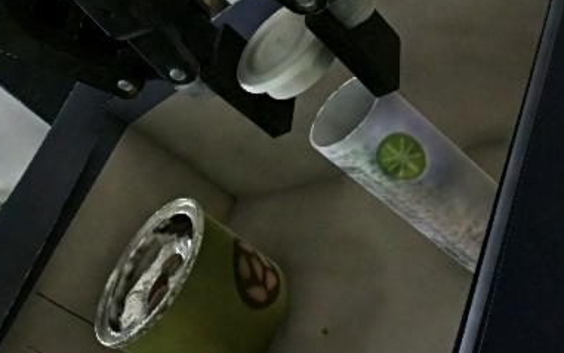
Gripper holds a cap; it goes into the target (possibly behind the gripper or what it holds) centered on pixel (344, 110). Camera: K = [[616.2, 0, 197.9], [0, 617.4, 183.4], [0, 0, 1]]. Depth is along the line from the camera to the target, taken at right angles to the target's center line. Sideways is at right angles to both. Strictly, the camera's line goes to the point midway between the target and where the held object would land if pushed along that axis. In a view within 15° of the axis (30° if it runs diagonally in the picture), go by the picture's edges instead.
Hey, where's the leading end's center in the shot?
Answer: [302, 63]
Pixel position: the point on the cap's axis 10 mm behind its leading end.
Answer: [281, 41]
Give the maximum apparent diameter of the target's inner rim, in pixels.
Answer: 90 px
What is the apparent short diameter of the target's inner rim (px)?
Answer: 39 px
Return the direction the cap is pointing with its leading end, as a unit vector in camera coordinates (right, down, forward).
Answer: [0.69, 0.53, 0.49]
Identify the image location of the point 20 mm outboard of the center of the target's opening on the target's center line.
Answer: [299, 72]
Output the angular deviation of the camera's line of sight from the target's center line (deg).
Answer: 63°
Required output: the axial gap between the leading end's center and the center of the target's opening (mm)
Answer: 21.4 mm
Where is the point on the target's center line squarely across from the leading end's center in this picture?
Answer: [296, 70]
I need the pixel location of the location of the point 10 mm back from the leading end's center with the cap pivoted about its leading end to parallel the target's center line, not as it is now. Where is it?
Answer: [278, 42]
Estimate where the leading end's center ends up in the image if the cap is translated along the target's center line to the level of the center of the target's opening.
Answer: [350, 104]
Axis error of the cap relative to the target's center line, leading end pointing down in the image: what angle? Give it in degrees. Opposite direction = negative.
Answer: 5
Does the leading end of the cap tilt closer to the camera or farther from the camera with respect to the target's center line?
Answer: Farther
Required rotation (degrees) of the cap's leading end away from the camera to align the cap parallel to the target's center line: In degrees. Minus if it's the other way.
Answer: -8
